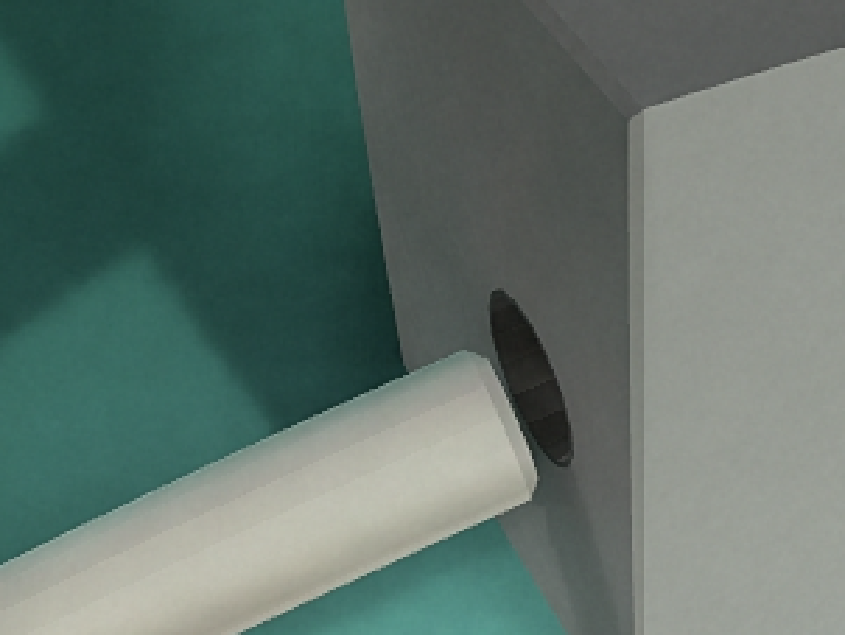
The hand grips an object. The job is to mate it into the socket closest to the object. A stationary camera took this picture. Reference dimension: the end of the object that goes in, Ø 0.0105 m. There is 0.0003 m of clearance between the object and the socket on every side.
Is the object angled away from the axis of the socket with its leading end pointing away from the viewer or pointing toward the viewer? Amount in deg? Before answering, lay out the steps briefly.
If it were straight, the object would be seen about 77° from end-on
It's seen about 86° from end-on
Its rear end leans 86 - 77 = 9° away from the viewer, so its leading end points toward the viewer
Answer: Toward, 9°

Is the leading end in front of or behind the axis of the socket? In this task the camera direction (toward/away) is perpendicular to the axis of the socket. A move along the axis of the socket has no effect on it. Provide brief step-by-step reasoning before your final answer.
Leading end at [511, 418], socket at [529, 379]
Gap along the axis ≈ 1.5 mm
Pushed straight in, it lands at [532, 409]
Its miss has a component of 8.8 px away from the viewer
Scale that way ≈ 3.87 px/mm
Offset = 8.8 / 3.87 = 2.3 mm
Answer: Behind

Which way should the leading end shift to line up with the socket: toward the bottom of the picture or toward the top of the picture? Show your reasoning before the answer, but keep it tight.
Leading end at [511, 418], socket at [529, 379]
Gap along the axis ≈ 1.5 mm
Pushed straight in, it lands at [532, 409]
Its miss has a component of 29.0 px toward the bottom of the picture
Scale that way ≈ 15.58 px/mm
Offset = 29.0 / 15.58 = 1.9 mm
Answer: Up

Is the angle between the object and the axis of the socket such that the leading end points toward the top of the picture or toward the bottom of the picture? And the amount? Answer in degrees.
Up, 1°

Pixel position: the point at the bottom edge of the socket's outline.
[563, 462]

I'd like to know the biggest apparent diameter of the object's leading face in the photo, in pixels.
164 px

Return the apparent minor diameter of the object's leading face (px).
11 px

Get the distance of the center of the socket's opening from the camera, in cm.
9.2 cm

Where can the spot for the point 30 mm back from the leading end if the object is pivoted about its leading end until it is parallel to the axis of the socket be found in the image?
[80, 608]
